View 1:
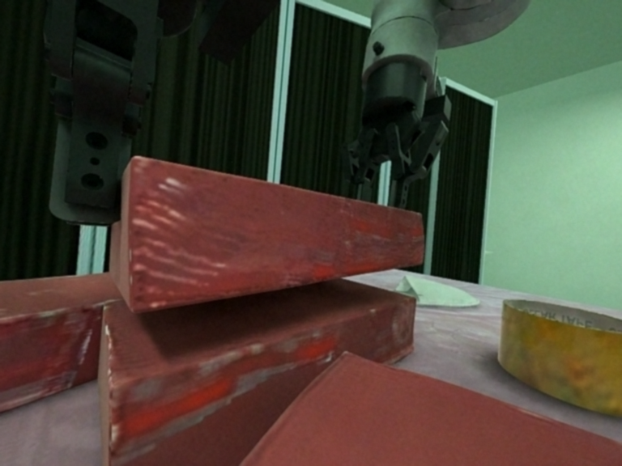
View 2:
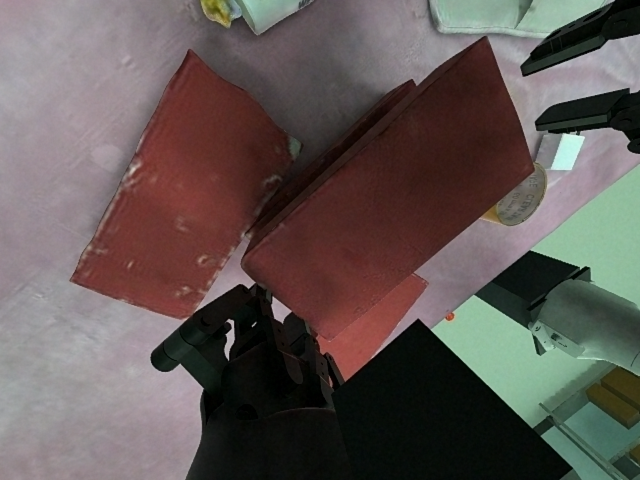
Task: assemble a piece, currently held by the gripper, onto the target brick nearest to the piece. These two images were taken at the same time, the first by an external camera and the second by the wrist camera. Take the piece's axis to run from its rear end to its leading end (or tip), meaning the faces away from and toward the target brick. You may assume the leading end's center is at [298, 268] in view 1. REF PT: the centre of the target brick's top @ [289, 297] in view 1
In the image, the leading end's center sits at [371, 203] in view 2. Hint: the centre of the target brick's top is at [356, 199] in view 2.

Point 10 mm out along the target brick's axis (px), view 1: [290, 285]
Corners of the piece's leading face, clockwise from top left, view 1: [107, 274], [337, 257], [423, 264], [131, 316]
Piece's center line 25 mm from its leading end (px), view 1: [299, 239]
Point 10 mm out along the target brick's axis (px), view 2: [360, 200]
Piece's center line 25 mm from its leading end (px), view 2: [381, 208]
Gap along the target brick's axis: 25.3 mm
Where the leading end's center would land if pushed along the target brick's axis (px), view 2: [361, 199]
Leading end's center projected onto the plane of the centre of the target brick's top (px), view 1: [296, 298]
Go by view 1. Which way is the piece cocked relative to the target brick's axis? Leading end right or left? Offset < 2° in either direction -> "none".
Right
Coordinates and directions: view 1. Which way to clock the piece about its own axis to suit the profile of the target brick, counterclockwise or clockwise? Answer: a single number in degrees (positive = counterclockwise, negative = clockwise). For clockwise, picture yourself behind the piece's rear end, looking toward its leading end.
-1
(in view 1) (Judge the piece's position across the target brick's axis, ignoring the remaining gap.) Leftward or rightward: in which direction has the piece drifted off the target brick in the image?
Rightward
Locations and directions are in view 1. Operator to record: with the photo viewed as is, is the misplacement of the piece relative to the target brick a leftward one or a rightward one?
Rightward
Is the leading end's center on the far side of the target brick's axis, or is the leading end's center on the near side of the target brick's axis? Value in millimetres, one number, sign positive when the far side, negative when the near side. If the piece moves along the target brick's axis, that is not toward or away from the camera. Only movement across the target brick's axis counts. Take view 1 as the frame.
-1.2
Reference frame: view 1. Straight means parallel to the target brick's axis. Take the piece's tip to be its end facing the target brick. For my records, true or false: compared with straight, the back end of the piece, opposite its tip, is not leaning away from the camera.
False
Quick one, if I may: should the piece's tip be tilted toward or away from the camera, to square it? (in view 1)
Away
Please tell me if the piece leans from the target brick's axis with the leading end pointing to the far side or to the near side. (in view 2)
Far side
